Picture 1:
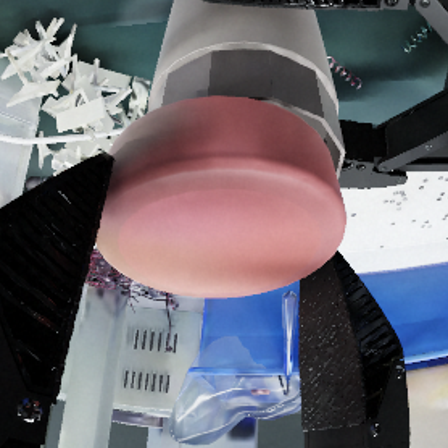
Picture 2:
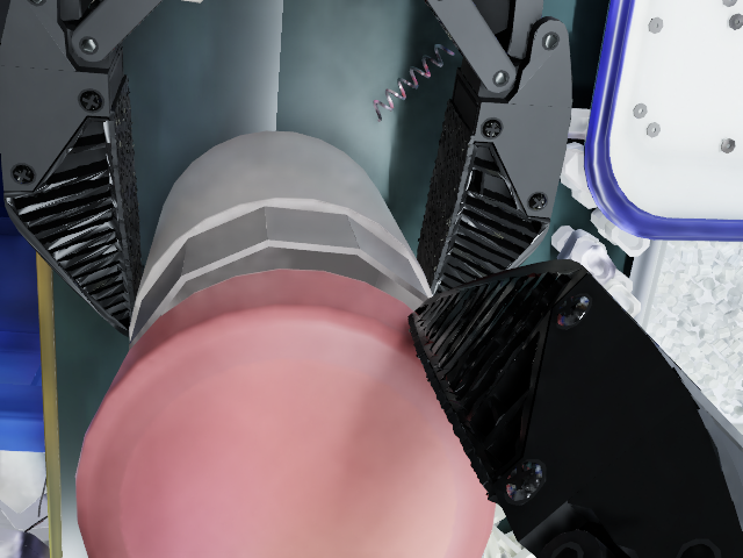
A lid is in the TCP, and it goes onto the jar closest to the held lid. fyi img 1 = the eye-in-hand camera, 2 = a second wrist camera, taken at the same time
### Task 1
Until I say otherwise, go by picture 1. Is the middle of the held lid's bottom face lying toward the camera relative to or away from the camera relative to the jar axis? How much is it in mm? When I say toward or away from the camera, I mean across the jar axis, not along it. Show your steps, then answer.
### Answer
Picture 1: leading end at (218, 184), jar at (242, 171)
Picture 2: leading end at (292, 442), jar at (293, 396)
Let g be the gap along the axis, d the offset away from picture 1's camera, and s the offset to the right in picture 1
s ≈ -8.4 mm
In picture 1 it looks 4.7 mm out along the axis: 0.8 g + 0.6 d + 0.02 s = 4.7
In picture 2 it looks -1.3 mm across the axis (right is positive): 0.96 d + 0.27 s = -1.3
Solving: g = 5.3 mm, d = 1.0 mm
=> away, 1.0 mm

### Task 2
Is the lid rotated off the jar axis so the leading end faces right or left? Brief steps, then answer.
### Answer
Leading end at (218, 184)
20 mm back along its center line: (219, 233)
If it were straight, that would be at (215, 235)
The difference has a component of 4.5 px right
At about 3.16 px/mm, that's 4.5 / 3.16 = 1.4 mm
Its rear end leans asin(1.4 / 20) = 4° that way, so its leading end points left
=> left
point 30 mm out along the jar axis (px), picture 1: (241, 248)
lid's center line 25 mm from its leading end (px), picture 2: (290, 507)
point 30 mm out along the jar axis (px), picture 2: (302, 478)
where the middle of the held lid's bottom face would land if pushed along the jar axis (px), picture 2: (291, 429)
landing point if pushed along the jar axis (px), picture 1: (219, 172)

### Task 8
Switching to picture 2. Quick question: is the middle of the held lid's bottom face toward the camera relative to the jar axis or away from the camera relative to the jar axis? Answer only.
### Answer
away

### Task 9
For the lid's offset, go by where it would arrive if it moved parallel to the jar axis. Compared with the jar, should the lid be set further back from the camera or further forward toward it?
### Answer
Further forward

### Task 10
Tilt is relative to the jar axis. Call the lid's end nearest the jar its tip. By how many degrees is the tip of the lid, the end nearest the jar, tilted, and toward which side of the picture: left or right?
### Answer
3° to the right

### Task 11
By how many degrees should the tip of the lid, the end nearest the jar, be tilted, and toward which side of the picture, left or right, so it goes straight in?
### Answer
3° to the left

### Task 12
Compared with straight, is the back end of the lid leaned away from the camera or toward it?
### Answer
Toward the camera

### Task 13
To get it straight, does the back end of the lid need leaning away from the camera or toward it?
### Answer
Away from the camera
